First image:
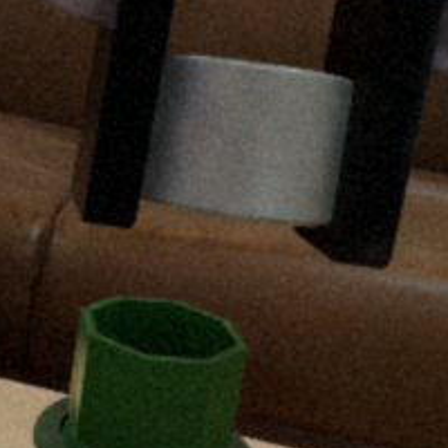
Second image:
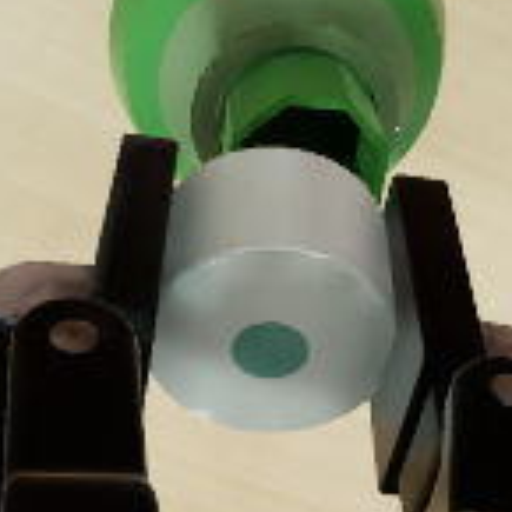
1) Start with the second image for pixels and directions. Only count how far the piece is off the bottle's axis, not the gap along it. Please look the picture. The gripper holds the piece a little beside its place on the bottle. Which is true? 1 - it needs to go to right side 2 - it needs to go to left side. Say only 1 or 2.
1
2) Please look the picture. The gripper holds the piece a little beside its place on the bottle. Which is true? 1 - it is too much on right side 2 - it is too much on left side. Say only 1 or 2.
2
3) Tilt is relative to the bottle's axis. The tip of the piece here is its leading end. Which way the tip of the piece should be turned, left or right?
It should be turned to the left.
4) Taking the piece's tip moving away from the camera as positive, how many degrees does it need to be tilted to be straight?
9.0°
